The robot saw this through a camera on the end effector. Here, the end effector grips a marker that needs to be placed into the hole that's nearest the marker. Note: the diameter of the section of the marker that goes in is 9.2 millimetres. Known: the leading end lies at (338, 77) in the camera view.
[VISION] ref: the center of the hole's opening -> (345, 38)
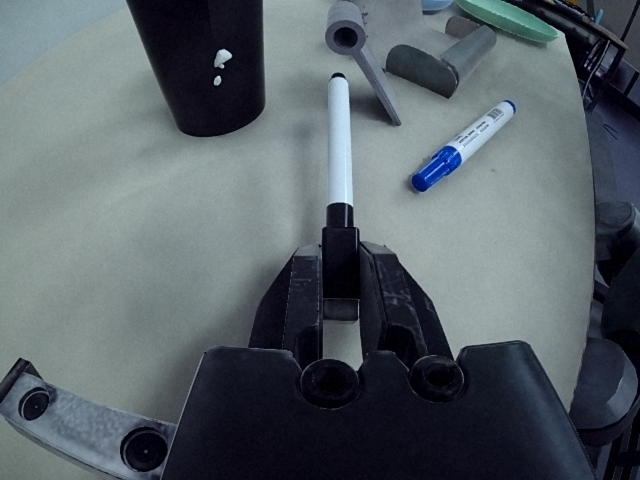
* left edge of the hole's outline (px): (333, 38)
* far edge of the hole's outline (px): (345, 48)
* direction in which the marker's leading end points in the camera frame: [0.02, -0.93, 0.37]
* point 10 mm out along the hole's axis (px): (346, 45)
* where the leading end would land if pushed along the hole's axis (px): (338, 64)
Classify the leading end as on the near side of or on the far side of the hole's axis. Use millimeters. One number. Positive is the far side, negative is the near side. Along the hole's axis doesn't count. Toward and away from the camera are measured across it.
15.4
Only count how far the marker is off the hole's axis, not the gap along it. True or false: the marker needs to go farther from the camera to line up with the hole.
False
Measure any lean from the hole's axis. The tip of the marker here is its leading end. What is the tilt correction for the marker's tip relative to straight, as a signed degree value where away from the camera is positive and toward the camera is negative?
+11°
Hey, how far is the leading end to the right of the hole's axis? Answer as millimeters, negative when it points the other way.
-4.0
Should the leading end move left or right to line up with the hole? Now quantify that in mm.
right, 4.0 mm
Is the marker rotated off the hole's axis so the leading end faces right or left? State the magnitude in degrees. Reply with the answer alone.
left, 1 degree
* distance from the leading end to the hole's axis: 15.9 mm
